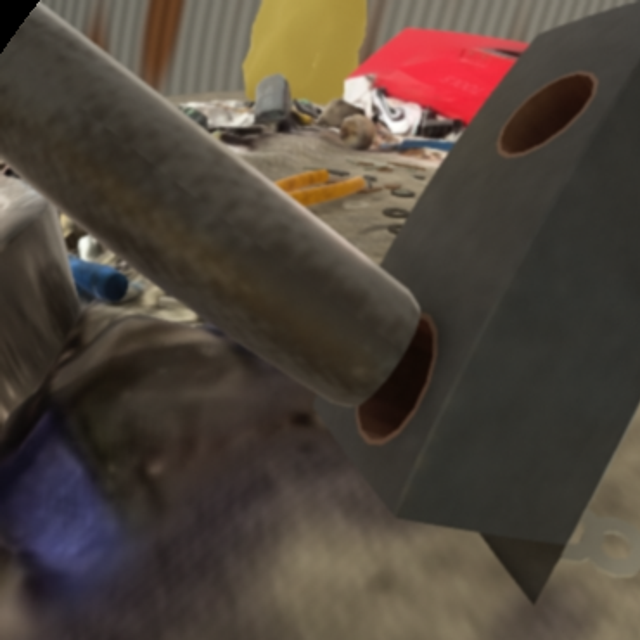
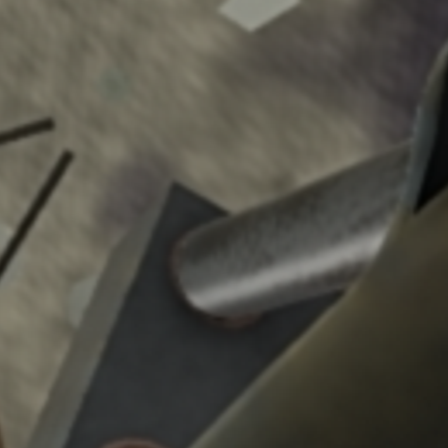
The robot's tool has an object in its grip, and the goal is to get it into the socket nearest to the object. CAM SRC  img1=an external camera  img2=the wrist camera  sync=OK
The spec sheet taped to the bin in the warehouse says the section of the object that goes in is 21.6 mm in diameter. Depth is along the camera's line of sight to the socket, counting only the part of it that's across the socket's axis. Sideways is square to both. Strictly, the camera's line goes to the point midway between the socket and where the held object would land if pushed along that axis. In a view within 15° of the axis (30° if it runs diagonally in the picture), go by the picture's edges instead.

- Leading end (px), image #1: (381, 354)
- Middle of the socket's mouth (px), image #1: (392, 376)
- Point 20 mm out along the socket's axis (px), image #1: (290, 331)
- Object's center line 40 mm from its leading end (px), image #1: (184, 211)
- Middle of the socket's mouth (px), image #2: (222, 276)
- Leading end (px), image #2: (217, 273)
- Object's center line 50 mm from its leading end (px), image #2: (339, 230)
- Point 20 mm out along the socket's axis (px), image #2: (258, 242)
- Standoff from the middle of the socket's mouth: 4.9 mm
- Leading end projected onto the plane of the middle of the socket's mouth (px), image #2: (208, 280)
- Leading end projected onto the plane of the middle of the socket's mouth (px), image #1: (404, 364)
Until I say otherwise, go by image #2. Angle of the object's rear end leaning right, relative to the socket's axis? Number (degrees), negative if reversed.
11
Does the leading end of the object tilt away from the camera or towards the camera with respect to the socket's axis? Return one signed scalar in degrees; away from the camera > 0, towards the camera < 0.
5
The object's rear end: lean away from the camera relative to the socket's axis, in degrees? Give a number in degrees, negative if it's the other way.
-5
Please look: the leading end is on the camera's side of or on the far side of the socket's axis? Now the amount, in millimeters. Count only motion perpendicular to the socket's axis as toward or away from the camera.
Camera's side, 3.6 mm
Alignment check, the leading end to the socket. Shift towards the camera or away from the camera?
Away
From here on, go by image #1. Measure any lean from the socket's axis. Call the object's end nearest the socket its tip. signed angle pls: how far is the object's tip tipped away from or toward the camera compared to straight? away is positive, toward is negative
-8°
